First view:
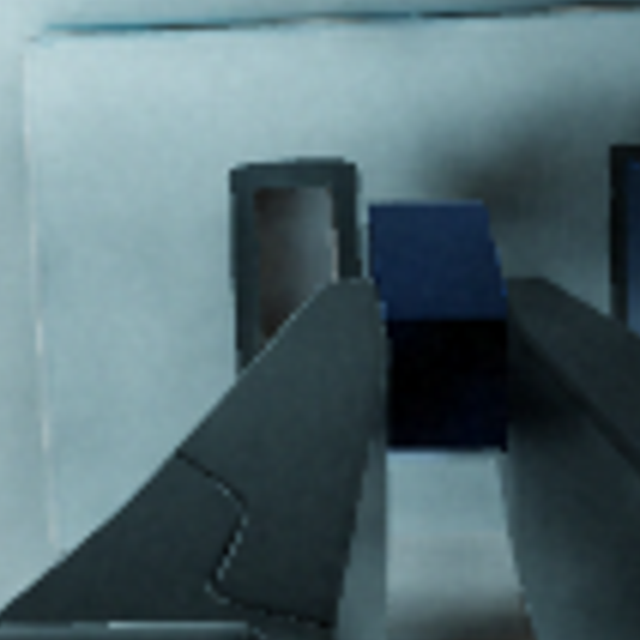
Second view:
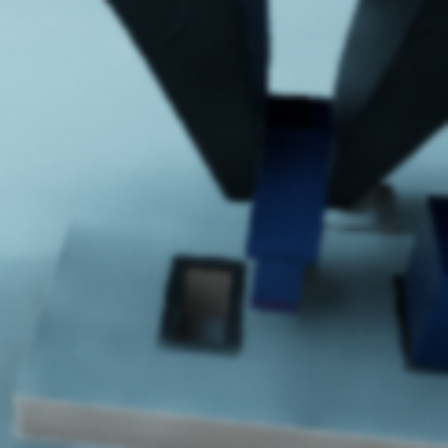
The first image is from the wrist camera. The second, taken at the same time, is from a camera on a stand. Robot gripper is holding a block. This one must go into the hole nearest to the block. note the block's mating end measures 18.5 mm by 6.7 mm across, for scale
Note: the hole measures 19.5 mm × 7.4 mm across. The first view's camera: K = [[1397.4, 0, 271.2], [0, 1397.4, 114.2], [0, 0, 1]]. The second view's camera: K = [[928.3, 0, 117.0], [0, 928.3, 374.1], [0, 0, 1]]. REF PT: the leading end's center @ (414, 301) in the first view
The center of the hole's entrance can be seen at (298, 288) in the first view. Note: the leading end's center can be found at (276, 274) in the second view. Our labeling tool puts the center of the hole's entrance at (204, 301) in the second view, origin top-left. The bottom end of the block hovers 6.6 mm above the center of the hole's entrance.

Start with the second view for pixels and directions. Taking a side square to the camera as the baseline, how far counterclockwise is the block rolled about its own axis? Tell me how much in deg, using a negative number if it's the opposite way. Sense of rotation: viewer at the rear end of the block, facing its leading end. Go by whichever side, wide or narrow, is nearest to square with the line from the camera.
2
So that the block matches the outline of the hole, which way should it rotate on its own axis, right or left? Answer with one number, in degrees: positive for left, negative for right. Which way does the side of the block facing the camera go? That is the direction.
-2
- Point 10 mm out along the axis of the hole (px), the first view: (301, 314)
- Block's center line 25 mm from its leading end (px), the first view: (446, 381)
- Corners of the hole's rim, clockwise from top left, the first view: (254, 188), (333, 184), (342, 387), (264, 391)
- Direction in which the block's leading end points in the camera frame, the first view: [0.01, -0.10, 1.00]
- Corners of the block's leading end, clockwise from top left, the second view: (257, 238), (300, 242), (297, 314), (249, 309)
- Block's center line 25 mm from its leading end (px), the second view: (298, 118)
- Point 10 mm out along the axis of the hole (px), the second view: (209, 248)
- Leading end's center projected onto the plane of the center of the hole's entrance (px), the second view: (270, 309)
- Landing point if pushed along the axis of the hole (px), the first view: (406, 285)
